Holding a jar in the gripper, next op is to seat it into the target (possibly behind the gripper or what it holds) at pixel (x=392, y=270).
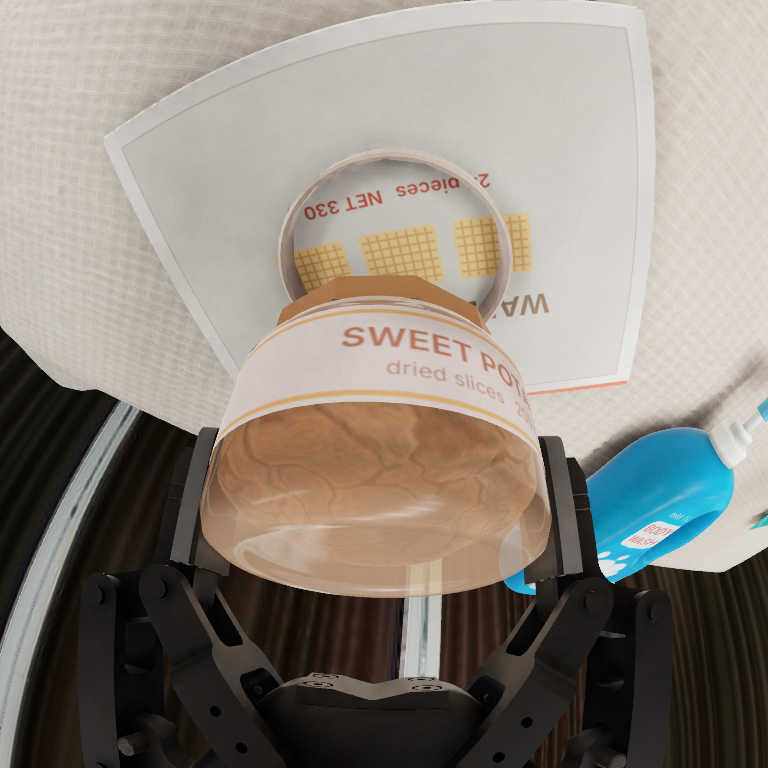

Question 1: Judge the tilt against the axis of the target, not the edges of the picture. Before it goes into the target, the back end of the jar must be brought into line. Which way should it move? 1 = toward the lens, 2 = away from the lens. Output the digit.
1

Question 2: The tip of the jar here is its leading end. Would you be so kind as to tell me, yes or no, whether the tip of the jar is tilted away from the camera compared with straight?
No

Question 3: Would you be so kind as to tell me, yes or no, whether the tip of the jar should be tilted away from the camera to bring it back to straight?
Yes

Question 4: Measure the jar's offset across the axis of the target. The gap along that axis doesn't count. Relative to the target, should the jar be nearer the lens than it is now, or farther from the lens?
Nearer

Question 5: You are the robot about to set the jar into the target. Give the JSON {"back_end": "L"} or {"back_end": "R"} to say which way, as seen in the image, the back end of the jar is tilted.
{"back_end": "R"}

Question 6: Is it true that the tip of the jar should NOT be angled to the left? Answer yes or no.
yes

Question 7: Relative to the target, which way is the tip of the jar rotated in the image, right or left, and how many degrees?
Left, 4 degrees
